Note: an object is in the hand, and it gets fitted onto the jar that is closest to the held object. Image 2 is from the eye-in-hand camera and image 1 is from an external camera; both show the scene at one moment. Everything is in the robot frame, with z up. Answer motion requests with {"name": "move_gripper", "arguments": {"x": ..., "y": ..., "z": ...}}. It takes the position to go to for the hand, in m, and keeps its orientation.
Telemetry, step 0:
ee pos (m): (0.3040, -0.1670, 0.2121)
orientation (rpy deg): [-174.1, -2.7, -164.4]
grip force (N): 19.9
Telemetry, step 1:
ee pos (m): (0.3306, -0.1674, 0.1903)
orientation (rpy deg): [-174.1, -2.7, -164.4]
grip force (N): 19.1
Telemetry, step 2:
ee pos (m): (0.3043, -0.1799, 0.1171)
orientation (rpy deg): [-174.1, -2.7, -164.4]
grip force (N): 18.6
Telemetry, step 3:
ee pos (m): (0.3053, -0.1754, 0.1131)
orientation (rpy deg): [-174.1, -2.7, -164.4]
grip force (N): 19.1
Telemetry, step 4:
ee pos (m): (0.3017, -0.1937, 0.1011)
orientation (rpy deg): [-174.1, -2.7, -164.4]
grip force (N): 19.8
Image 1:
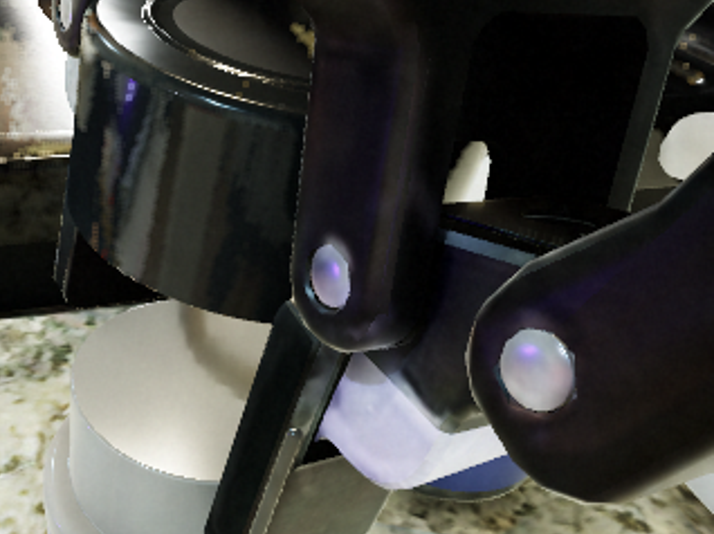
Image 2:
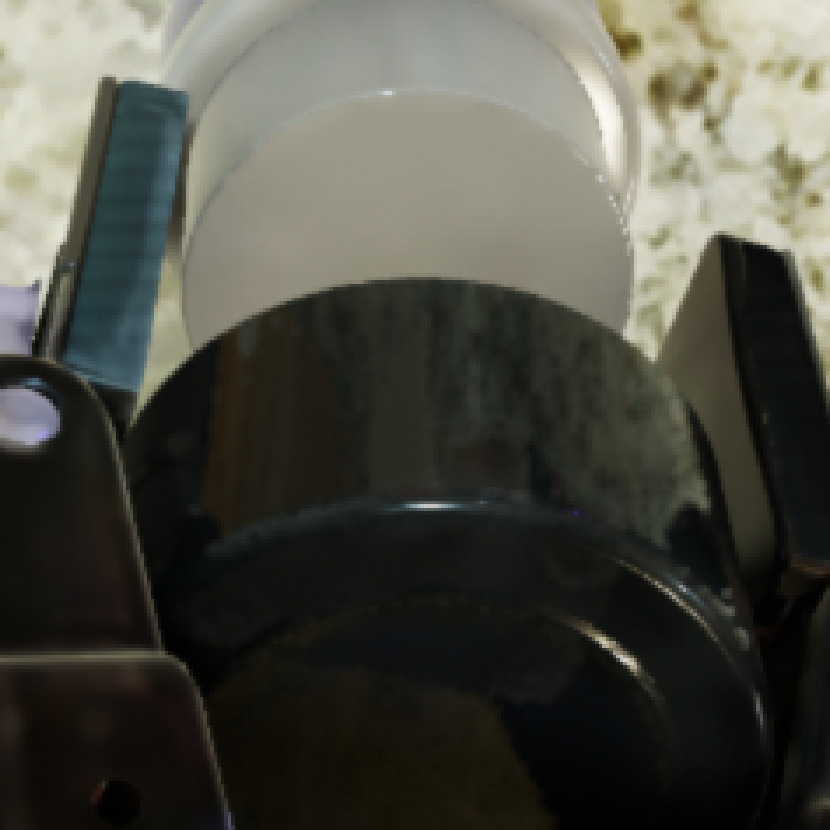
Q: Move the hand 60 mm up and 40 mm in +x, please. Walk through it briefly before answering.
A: Now at (0.3017, -0.1937, 0.1011)
Move by (0.0400, 0.0000, 0.0600)
x: 0.3017 + 0.0400 = 0.3417
y: -0.1937 + 0.0000 = -0.1937
z: 0.1011 + 0.0600 = 0.1611
=> {"name": "move_gripper", "arguments": {"x": 0.3417, "y": -0.1937, "z": 0.1611}}
